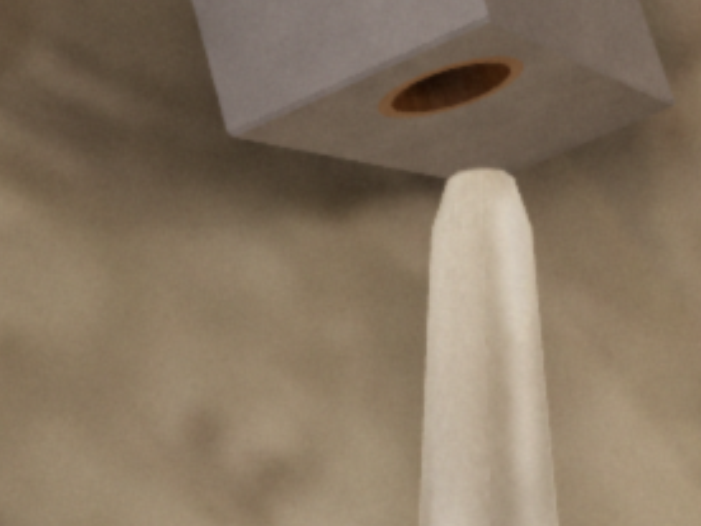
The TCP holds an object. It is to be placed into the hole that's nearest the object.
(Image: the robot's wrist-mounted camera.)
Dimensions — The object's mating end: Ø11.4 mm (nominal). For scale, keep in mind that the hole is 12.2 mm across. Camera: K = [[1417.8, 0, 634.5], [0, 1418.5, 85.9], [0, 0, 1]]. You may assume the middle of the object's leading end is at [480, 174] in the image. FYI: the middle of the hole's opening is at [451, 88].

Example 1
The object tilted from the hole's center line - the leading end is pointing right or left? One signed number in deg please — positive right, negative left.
+16

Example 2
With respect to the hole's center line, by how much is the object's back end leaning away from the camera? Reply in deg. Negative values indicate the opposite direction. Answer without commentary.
0

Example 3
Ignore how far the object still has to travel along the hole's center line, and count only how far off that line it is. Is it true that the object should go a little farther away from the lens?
Yes

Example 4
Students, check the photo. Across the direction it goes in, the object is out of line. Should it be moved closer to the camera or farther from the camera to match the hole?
Farther
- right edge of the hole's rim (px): [511, 69]
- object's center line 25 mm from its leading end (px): [485, 445]
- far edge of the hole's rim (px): [456, 104]
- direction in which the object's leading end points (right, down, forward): [-0.05, -0.96, 0.28]
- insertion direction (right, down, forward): [-0.32, -0.91, 0.25]
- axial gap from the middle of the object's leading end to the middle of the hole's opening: 10.1 mm
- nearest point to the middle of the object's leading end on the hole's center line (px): [481, 182]
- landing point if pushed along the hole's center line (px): [450, 77]
